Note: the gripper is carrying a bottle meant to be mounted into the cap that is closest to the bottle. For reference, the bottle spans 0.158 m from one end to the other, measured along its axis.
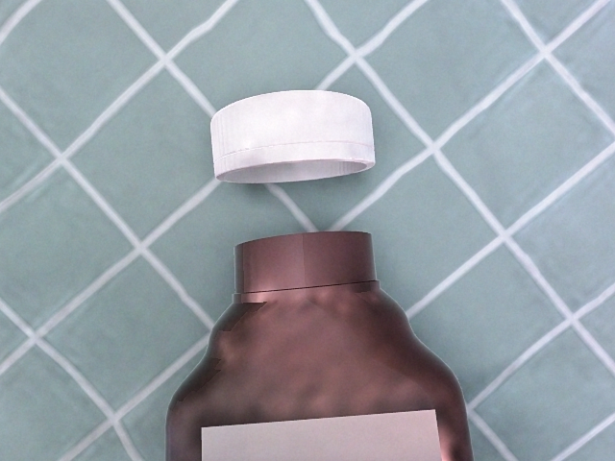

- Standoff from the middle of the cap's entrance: 18.5 mm
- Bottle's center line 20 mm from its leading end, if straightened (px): (309, 315)
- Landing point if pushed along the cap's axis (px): (297, 173)
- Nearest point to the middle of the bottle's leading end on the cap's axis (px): (302, 243)
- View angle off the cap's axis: 83 deg

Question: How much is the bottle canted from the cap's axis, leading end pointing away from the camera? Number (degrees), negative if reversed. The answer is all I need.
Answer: 14
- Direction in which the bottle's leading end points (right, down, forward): [-0.09, -0.98, 0.17]
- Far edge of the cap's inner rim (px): (296, 180)
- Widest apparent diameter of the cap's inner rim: 143 px
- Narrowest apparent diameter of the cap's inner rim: 18 px
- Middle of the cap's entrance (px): (296, 173)
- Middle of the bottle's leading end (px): (303, 243)
